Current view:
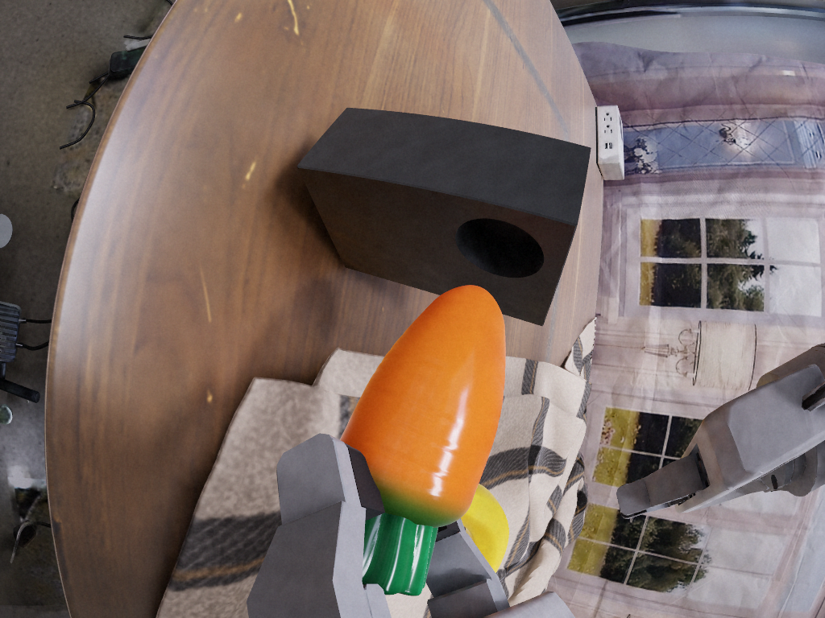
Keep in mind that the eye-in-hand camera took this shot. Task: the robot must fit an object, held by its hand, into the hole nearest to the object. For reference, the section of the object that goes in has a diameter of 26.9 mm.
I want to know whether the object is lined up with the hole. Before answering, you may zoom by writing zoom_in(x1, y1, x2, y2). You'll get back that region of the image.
zoom_in(240, 108, 750, 618)
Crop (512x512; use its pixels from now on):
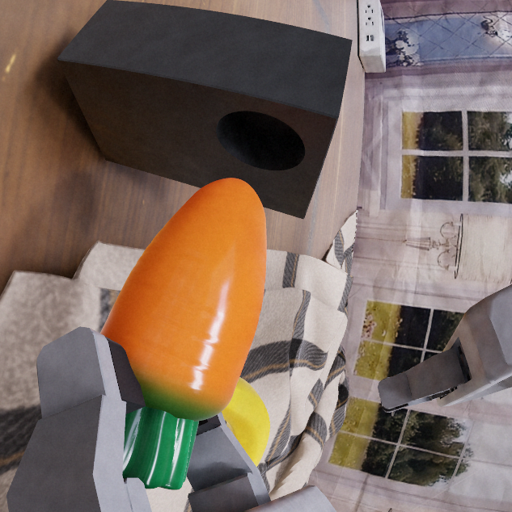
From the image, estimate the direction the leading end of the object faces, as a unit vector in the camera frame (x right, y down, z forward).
[0.38, -0.83, 0.40]
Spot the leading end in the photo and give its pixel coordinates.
(239, 182)
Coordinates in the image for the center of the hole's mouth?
(259, 142)
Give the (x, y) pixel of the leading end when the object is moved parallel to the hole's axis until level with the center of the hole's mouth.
(254, 144)
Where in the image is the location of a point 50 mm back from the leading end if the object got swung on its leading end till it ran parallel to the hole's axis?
(179, 330)
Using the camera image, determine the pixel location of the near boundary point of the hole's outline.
(270, 115)
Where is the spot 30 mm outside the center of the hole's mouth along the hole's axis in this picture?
(231, 219)
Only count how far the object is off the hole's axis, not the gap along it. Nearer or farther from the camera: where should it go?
nearer
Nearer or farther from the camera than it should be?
farther
